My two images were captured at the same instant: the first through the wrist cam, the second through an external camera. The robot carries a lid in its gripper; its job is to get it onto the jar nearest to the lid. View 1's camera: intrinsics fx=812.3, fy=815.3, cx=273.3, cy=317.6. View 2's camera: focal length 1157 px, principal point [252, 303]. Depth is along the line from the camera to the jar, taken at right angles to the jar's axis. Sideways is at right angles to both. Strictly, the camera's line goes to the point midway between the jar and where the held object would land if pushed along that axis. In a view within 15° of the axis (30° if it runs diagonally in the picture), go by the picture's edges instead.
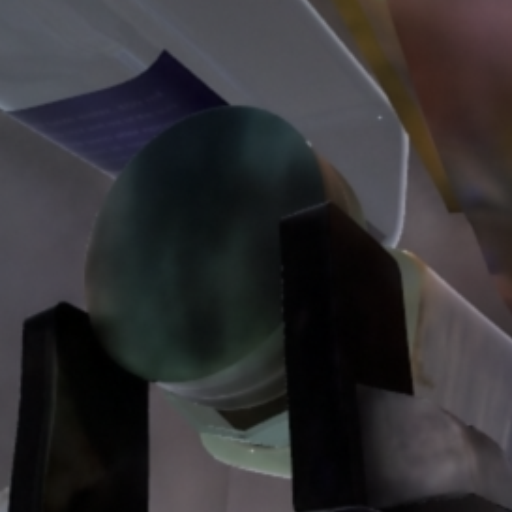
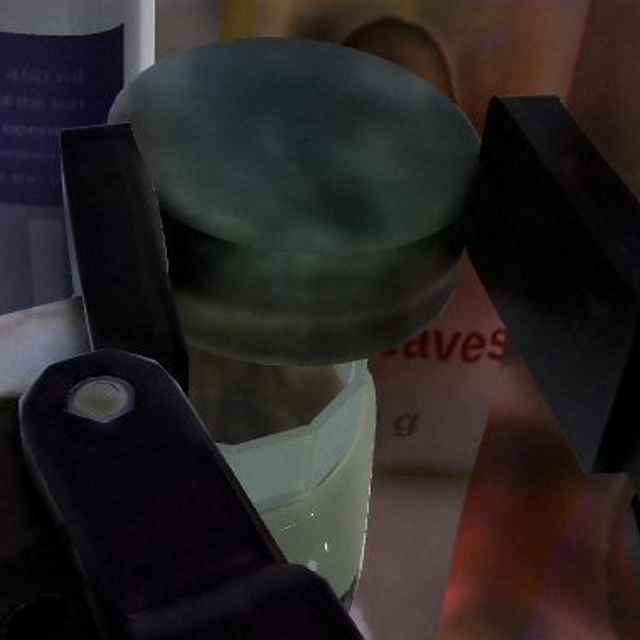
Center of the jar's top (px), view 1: [240, 328]
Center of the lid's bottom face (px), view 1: [245, 274]
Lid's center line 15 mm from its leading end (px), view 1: [193, 239]
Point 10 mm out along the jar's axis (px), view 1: [207, 314]
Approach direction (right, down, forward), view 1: [0.51, 0.25, 0.82]
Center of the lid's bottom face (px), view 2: [280, 239]
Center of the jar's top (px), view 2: [216, 330]
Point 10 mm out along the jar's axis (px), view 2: [220, 272]
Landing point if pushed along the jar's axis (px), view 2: [273, 299]
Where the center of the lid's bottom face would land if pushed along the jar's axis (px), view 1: [277, 291]
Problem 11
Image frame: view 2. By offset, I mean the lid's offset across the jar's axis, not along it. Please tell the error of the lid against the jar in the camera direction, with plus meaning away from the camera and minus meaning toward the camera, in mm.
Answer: +6.5 mm
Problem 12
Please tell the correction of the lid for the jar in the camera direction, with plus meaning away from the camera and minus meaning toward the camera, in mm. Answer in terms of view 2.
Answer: -6.5 mm
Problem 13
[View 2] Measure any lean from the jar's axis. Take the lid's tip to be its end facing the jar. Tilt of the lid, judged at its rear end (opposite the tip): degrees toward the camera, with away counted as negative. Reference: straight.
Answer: -3°
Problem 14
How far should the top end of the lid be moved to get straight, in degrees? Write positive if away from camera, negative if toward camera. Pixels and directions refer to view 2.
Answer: -3°
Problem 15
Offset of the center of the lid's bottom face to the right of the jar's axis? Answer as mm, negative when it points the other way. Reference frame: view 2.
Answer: +6.9
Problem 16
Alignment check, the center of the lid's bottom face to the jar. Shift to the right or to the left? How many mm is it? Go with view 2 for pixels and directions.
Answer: Left, 6.9 mm
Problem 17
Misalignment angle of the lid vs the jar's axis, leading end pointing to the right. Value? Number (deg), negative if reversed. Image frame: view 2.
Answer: -1
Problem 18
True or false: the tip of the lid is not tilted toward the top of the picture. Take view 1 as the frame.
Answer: True
